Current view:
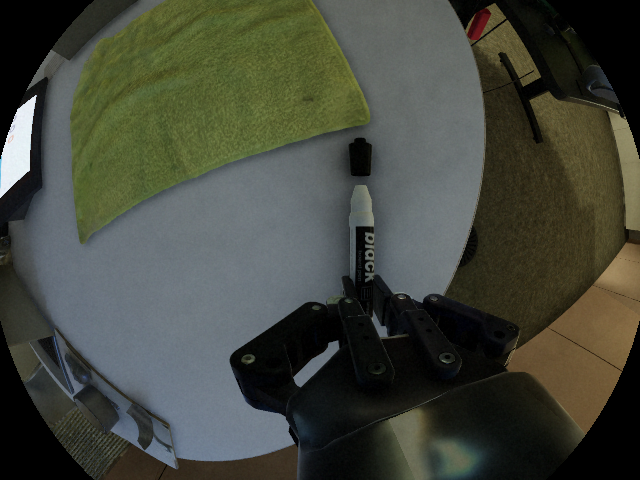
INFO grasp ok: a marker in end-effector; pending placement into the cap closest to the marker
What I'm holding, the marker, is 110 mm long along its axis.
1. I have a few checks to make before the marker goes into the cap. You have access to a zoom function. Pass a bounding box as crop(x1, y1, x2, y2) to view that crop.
crop(320, 120, 440, 240)
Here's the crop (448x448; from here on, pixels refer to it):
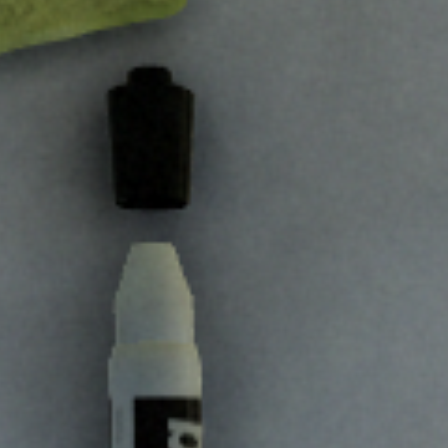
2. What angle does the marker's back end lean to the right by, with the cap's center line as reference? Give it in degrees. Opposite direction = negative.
2
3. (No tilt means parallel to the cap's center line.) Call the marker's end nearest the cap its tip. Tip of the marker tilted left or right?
Left
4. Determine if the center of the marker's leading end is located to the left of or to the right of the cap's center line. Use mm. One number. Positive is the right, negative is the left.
0.1
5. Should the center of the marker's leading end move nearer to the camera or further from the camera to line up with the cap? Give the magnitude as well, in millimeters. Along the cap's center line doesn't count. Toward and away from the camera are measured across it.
Hard to tell from this view: somewhere between 4.0 mm nearer and 15.0 mm further. A closer look or another angle would help.
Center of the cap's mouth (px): (151, 203)
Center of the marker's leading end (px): (151, 246)
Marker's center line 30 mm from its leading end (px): (155, 406)
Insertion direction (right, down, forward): [0.01, -0.99, -0.11]
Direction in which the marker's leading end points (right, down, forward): [-0.01, -1.00, -0.02]
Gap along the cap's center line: 9.8 mm
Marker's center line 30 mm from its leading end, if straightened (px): (150, 406)
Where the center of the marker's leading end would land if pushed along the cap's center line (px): (151, 196)
